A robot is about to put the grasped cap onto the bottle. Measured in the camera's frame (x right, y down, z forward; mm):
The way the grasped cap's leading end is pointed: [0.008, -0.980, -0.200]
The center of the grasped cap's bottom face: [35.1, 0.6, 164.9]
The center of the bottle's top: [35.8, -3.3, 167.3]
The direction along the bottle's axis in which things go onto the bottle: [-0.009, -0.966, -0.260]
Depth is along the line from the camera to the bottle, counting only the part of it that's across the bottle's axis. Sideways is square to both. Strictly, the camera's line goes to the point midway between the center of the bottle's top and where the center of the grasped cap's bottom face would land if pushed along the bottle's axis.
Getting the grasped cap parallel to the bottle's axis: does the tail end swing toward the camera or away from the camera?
away

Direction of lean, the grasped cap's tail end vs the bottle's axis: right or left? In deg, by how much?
0°

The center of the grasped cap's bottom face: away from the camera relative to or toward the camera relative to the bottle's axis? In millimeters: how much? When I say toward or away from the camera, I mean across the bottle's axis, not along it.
toward, 3.4 mm
